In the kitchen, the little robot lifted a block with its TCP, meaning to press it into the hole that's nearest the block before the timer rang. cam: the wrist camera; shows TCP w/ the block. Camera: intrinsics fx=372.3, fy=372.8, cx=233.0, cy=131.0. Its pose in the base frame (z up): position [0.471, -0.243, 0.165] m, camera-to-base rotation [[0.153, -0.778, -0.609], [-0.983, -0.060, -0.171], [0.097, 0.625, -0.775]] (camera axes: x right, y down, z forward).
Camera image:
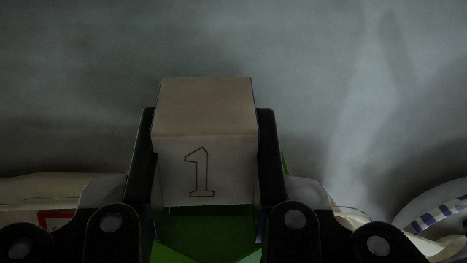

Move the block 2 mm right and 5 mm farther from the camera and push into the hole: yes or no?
No. Swing the block's tail end 7 deg right, pivoting on its leading end. Roll it 3 deg counterclockwise, as seen from its tail end. Then make that move, and guide it straight in.
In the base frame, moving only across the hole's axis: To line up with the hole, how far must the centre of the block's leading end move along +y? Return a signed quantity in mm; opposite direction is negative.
-2
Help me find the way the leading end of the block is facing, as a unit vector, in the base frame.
[-0.99, -0.15, 0.00]
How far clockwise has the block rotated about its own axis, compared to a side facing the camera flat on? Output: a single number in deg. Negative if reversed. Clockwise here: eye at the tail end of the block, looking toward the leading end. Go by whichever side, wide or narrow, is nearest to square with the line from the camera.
+3
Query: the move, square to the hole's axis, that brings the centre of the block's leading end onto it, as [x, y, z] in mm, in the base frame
[0.1, -2.2, -4.5]
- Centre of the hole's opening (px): (212, 182)
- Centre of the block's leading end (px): (209, 172)
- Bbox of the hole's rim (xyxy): [169, 153, 260, 216]
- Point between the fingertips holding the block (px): (208, 126)
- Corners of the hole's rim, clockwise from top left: (171, 153), (248, 155), (260, 215), (169, 216)
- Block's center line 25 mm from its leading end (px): (206, 115)
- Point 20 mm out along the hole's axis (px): (217, 141)
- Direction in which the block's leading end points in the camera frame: [0.00, 0.78, 0.63]
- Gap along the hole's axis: 10 mm
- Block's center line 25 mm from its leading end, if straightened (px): (216, 114)
